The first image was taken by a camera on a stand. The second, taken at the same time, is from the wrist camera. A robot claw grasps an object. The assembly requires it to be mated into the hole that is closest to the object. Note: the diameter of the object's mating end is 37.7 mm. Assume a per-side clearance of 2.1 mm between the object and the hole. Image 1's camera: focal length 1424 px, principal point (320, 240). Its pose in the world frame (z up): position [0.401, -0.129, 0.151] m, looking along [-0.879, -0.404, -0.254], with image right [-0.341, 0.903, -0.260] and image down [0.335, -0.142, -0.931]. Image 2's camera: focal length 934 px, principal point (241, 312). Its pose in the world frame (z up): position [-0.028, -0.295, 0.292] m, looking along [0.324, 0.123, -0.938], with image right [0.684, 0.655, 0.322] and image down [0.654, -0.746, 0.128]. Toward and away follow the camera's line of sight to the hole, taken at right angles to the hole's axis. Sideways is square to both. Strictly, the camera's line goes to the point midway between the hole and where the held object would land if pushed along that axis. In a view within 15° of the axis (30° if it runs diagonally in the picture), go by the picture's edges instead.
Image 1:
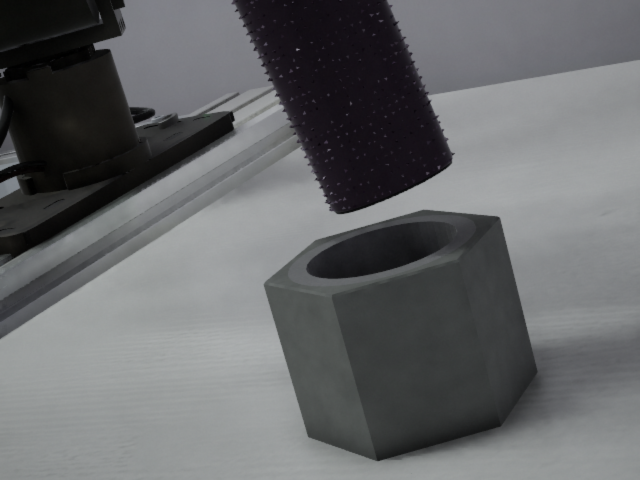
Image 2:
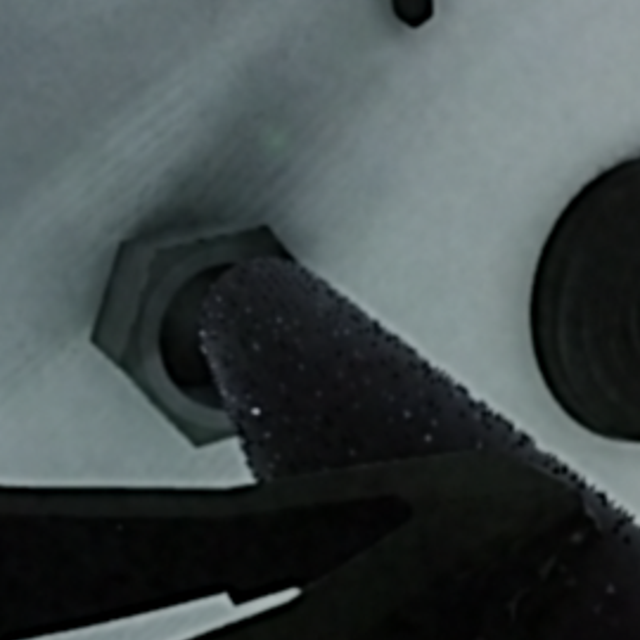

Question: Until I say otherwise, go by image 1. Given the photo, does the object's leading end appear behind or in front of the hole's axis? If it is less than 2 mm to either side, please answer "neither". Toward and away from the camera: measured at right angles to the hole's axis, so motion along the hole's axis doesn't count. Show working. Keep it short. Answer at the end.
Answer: Image 1: leading end at (394, 187), hole at (381, 249)
Image 2: leading end at (264, 321), hole at (231, 337)
Let g be the gap along the axis, d the offset away from image 1's camera, and s the offset to the right in image 1
s ≈ 7.6 mm
In image 1 it looks 14.9 mm out along the axis: 0.96 g + 0.27 d = 14.9
In image 2 it looks 6.0 mm out along the axis: 0.35 g - 0.93 d - 0.09 s = 6.0
Solving: g = 15.9 mm, d = -1.2 mm
So: neither
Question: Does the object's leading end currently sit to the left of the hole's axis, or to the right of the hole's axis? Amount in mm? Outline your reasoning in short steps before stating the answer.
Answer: Leading end at (394, 187), hole at (381, 249)
Gap along the axis ≈ 15.8 mm
Pushed straight in, it lands at (408, 243)
Its miss has a component of 28.2 px to the right
Scale that way ≈ 3.72 px/mm
Offset = 28.2 / 3.72 = 7.6 mm
So: Right, 7.6 mm
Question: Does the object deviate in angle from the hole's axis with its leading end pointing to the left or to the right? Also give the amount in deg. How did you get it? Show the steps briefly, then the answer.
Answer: Leading end at (394, 187)
50 mm back along its center line: (316, 13)
If it were straight, that would be at (346, 4)
The difference has a component of 30.9 px to the left
At about 3.87 px/mm, that's 30.9 / 3.87 = 8.0 mm
Its back end leans asin(8.0 / 50) = 9° that way, so its leading end points to the right
So: Right, 9°
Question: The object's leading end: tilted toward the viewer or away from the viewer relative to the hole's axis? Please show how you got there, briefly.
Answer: If it were straight, the object would be seen about 77° from end-on
It's seen about 83° from end-on
Its back end leans 83 - 77 = 6° away from the viewer, so its leading end points toward the viewer
So: Toward
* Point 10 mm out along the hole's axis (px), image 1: (371, 214)
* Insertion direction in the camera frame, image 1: [0.26, 0.93, 0.25]
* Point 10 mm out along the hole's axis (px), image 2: (243, 343)
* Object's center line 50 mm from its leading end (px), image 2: (308, 379)
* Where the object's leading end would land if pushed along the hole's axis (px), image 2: (245, 313)
